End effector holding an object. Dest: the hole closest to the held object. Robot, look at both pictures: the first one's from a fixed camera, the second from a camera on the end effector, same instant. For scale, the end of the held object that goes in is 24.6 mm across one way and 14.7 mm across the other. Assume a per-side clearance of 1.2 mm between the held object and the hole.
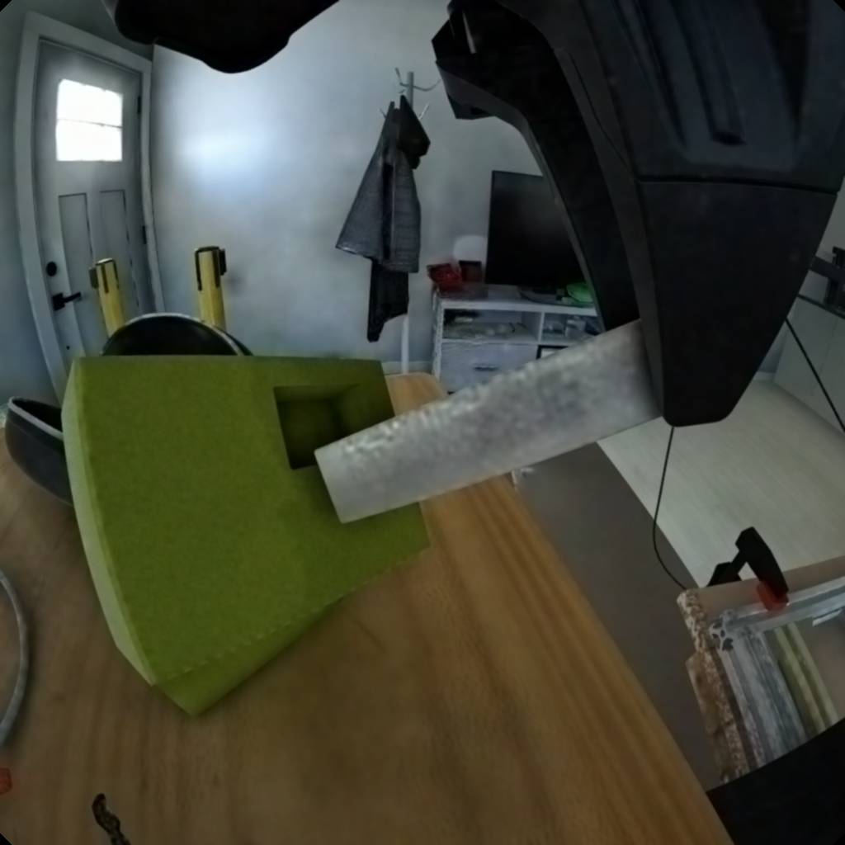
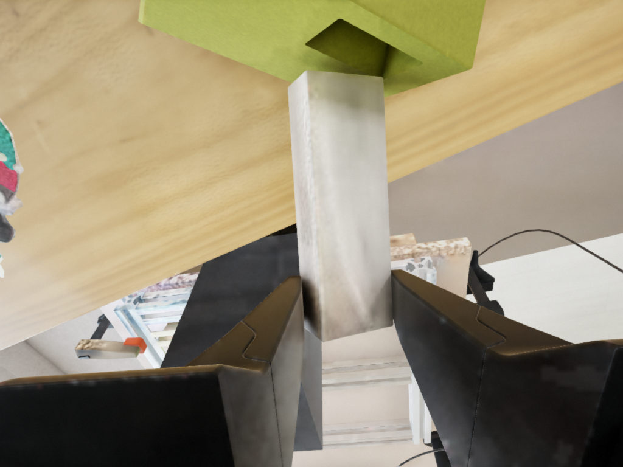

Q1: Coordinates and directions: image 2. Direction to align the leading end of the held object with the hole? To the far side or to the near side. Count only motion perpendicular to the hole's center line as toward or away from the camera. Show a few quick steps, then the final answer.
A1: Image 2: leading end at (334, 81), hole at (363, 53)
Image 1: leading end at (356, 474), hole at (330, 421)
Let g be the gap along the axis, d the offset away from image 2's camera, and s the offset to the right in image 2
s ≈ -6.6 mm
In image 2 it looks 8.3 mm out along the axis: 0.9 g + 0.44 d + 0.02 s = 8.3
In image 1 it looks 12.2 mm across the axis (down is positive): 0.95 d - 0.32 s = 12.2
Solving: g = 4.2 mm, d = 10.6 mm
Answer: Near side
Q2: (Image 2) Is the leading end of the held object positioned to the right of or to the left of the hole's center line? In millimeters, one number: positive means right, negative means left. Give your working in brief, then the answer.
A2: Leading end at (334, 81), hole at (363, 53)
Gap along the axis ≈ 4.2 mm
Pushed straight in, it lands at (337, 67)
Its miss has a component of 23.5 px left
Scale that way ≈ 3.59 px/mm
Offset = 23.5 / 3.59 = 6.5 mm
Answer: -6.5
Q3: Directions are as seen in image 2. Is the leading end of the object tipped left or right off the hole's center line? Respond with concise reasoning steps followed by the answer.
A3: Leading end at (334, 81)
50 mm back along its center line: (343, 249)
If it were straight, that would be at (304, 248)
The difference has a component of 39.2 px right
At about 3.29 px/mm, that's 39.2 / 3.29 = 11.9 mm
Its back end leans asin(11.9 / 50) = 14° that way, so its leading end points left
Answer: Left
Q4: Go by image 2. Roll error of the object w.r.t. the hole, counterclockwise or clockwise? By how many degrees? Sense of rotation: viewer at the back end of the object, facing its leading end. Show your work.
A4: Across its leading end, its midline runs from (295, 78) to (370, 84)
Matched to the hole, that would run from (297, 76) to (368, 85)
So it's rolled about 6° counterclockwise
Answer: Counterclockwise, 6°
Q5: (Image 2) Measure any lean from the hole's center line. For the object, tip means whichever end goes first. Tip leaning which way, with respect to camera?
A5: Toward the camera.
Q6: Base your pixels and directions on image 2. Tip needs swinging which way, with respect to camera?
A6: Away from the camera.
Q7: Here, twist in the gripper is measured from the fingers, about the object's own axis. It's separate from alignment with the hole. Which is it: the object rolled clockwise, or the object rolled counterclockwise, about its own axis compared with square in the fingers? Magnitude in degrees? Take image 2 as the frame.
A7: Clockwise, 22°
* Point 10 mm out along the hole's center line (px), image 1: (361, 408)
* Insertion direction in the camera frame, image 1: [-0.78, 0.26, 0.56]
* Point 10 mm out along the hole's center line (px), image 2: (356, 91)
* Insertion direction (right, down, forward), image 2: [0.18, -0.98, -0.04]
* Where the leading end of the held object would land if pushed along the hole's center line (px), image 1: (343, 477)
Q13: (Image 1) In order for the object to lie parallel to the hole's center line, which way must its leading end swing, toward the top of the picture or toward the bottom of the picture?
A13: Up
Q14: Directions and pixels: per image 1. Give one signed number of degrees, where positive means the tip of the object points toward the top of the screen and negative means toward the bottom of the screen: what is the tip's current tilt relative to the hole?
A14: -3
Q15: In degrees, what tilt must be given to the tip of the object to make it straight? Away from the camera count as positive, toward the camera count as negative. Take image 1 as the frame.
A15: +14°
